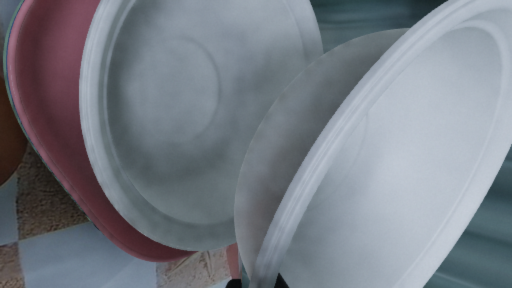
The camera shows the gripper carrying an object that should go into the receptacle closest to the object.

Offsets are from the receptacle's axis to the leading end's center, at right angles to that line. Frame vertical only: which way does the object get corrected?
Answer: Toward the top
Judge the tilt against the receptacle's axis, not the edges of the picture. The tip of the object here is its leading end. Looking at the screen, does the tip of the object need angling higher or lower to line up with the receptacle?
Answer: Lower
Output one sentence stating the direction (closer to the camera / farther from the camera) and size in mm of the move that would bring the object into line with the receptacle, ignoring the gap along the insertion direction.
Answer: Move it 8 mm closer to the camera.
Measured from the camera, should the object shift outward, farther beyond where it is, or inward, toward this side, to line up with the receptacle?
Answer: Inward
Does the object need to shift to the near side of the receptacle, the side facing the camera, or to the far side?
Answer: near
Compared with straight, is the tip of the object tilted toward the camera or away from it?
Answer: The tip is tilted 2° away from the camera.
